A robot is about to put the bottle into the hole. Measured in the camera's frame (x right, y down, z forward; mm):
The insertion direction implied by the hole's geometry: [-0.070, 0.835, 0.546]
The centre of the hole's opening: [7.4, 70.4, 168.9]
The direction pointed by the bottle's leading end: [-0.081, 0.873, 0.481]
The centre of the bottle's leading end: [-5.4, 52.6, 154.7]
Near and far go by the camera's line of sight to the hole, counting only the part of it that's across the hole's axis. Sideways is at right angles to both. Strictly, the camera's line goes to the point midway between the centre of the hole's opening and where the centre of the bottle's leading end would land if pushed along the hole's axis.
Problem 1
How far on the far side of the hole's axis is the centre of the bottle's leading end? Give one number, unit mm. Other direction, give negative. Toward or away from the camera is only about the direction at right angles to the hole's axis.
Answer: -3.6

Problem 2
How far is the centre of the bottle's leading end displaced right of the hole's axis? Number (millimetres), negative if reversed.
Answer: -14.1

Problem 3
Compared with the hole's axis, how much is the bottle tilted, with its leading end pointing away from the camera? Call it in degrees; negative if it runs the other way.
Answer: -4
